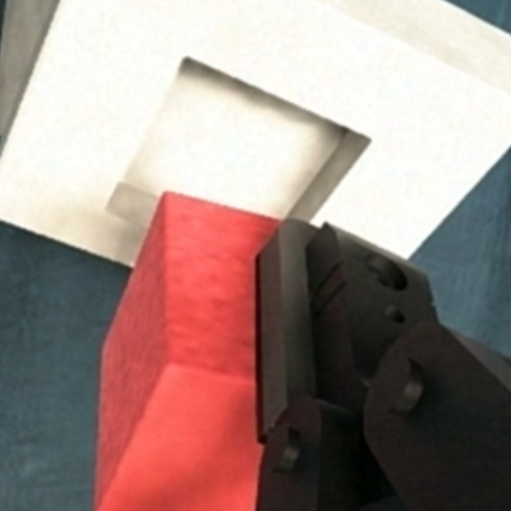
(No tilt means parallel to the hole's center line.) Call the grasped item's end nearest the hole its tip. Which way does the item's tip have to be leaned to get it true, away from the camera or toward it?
Toward

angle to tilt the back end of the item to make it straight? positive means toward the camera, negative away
-2°

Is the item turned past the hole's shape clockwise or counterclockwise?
counterclockwise

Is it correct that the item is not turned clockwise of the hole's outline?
Yes

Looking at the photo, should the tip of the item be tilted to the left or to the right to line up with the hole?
To the right.

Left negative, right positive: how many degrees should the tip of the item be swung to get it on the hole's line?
4°

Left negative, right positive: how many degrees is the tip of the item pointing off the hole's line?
-4°
